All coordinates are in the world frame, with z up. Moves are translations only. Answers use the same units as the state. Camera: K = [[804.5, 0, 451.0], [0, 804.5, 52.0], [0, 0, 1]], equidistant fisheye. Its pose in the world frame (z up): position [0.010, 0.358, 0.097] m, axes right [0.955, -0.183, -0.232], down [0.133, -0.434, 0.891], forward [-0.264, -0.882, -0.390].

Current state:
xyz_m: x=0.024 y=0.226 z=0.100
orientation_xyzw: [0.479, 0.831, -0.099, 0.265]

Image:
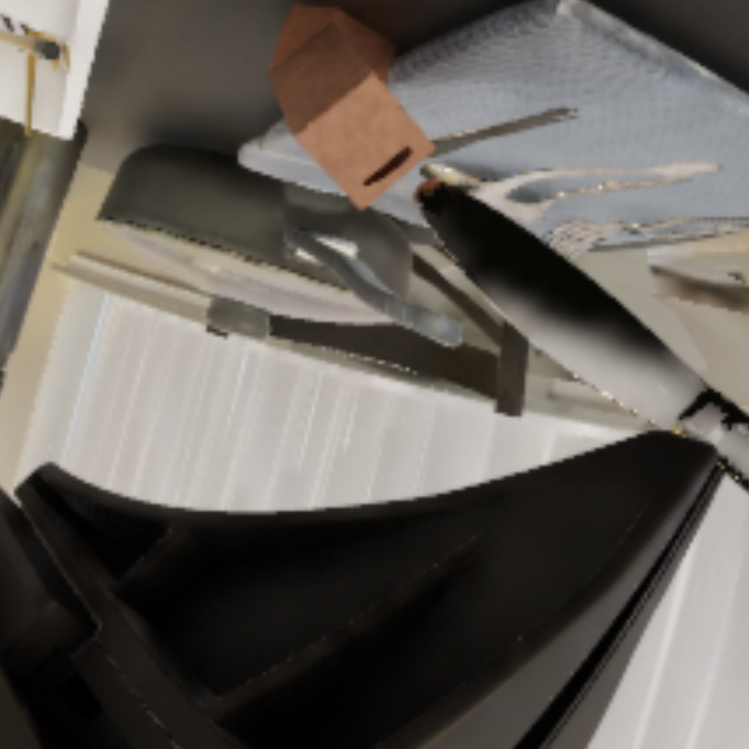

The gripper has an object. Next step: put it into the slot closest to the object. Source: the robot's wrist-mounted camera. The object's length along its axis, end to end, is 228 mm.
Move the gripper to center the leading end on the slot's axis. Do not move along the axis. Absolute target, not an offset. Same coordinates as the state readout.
x=0.024 y=0.221 z=0.106
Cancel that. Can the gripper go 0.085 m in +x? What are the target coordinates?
x=0.109 y=0.226 z=0.100
